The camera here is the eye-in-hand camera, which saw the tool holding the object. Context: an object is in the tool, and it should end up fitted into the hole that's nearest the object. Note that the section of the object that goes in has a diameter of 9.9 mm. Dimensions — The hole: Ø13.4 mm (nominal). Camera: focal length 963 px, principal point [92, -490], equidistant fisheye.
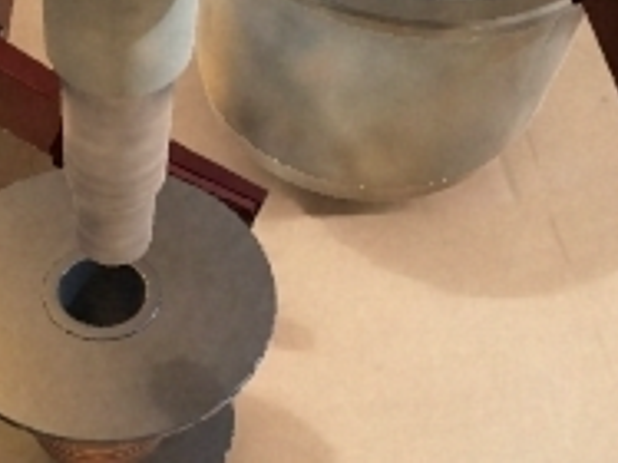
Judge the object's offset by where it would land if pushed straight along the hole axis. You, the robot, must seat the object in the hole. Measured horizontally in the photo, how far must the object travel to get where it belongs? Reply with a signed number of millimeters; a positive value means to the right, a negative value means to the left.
-1 mm
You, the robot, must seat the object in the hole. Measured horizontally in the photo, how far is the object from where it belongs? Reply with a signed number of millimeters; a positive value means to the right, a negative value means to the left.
+1 mm
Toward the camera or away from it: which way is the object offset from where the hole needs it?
Toward
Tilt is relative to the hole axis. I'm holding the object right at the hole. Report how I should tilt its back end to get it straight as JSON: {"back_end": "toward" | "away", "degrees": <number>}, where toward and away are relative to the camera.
{"back_end": "away", "degrees": 4}
